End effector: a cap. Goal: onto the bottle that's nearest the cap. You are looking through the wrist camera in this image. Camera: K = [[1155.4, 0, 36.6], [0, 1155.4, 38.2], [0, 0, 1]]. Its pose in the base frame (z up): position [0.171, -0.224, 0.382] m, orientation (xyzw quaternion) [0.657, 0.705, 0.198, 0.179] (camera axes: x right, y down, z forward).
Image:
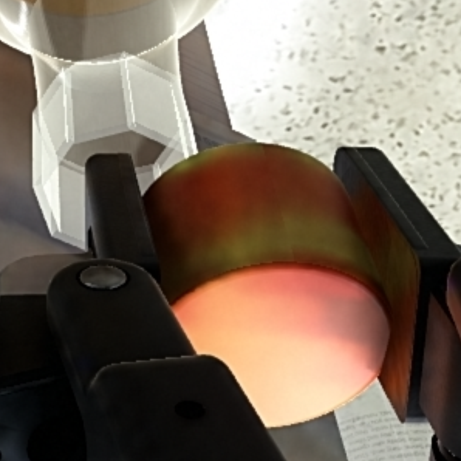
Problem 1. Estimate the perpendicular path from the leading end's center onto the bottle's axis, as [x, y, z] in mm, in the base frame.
[2.6, -15.9, 0.0]
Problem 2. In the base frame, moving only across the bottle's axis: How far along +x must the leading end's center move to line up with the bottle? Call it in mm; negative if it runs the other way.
2.6
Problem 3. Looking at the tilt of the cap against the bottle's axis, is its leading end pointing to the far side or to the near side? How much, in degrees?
3.9° to the near side
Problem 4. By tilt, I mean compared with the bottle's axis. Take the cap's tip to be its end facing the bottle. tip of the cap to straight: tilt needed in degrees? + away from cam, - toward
+3.9°
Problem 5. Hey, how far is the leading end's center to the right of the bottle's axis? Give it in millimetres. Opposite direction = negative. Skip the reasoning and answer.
16.0
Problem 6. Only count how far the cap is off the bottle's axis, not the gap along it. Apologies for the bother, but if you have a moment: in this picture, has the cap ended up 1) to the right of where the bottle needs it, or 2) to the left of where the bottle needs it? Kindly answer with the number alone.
1
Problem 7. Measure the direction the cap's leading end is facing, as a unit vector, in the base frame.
[-0.07, -0.01, -1.00]
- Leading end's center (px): (239, 223)
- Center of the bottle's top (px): (120, 193)
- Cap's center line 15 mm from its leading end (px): (258, 305)
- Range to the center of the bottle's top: 17.1 cm
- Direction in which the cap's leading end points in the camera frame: [-0.02, -0.57, 0.82]
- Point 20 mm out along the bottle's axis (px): (130, 288)
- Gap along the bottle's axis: 8.6 mm
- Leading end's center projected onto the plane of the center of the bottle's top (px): (230, 184)
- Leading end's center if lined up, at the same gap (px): (124, 231)
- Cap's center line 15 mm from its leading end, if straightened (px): (258, 299)
